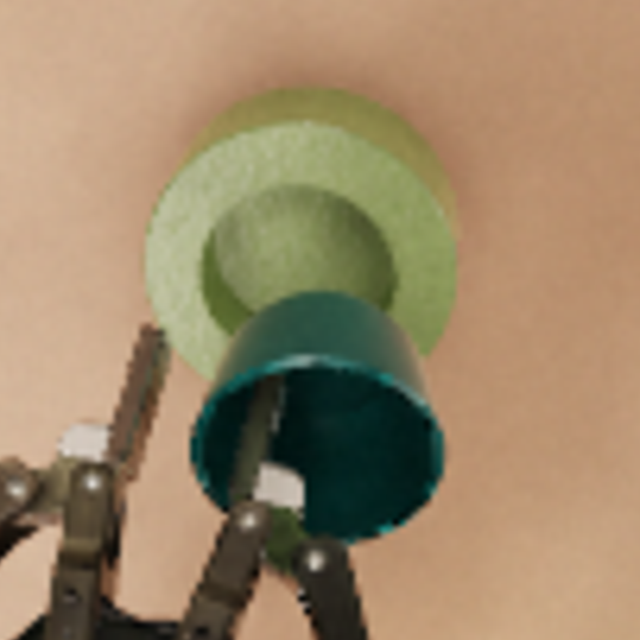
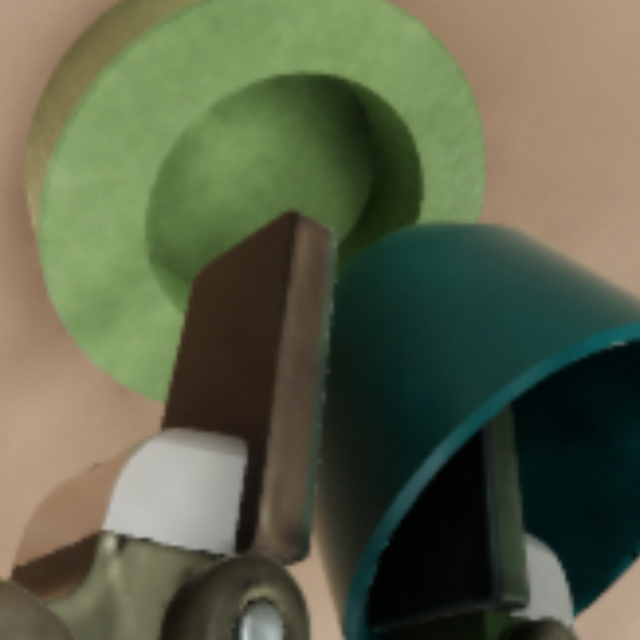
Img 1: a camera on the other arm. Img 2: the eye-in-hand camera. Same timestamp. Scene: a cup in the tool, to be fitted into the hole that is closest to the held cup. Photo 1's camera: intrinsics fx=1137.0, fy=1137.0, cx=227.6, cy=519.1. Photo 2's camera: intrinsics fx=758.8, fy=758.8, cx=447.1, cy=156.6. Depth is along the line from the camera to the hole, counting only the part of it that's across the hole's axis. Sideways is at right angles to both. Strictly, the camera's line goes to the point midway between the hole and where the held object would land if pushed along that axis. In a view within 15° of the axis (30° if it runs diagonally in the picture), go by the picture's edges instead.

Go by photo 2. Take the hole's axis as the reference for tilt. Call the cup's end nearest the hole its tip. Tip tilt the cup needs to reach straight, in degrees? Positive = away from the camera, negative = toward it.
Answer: +6.6°
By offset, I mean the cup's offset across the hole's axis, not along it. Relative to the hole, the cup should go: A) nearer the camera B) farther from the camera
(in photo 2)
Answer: A
